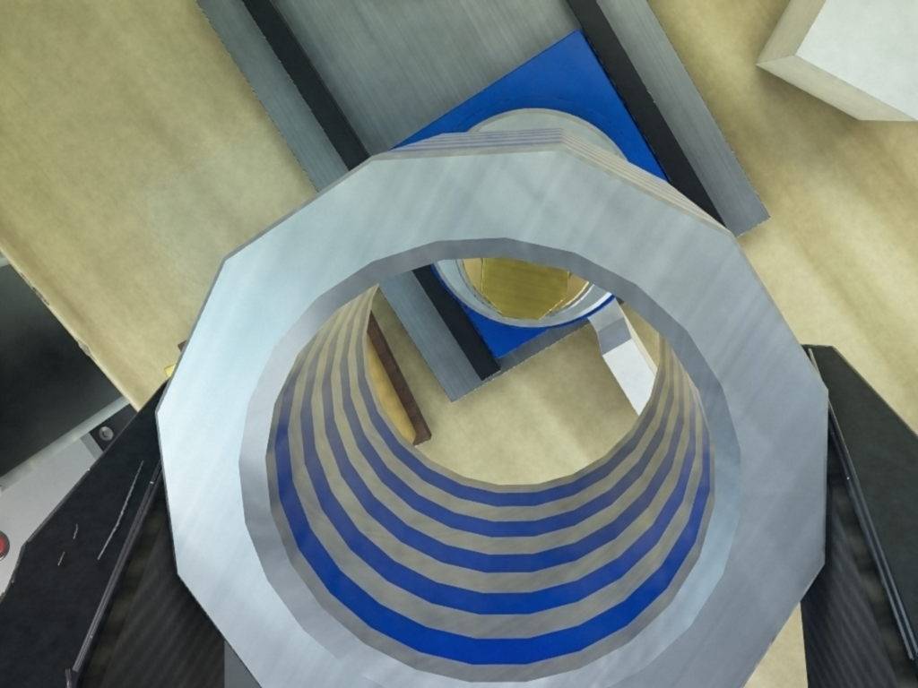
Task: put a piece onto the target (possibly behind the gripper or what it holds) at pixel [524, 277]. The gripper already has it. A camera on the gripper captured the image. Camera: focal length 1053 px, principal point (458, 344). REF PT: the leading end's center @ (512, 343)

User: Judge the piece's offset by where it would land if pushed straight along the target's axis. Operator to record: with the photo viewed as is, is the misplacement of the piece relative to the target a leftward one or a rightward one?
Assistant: Leftward
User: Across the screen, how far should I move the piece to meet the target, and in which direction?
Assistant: 1 mm to the right
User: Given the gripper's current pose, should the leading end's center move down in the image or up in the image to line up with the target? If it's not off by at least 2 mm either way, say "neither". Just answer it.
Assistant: Up
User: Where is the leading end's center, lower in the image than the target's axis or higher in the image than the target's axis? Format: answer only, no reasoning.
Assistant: Lower
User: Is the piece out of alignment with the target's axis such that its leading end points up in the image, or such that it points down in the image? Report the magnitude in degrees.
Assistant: 1 degree up
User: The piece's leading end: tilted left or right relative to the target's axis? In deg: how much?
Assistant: 1 degree right
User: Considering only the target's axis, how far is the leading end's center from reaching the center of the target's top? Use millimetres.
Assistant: Unclear from nearly end-on: about 20 to 34 mm. A look from the side would settle it.
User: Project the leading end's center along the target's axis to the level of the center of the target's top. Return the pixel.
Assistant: (517, 306)
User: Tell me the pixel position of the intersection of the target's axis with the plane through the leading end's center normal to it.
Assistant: (520, 309)
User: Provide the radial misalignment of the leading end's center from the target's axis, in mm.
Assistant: 4
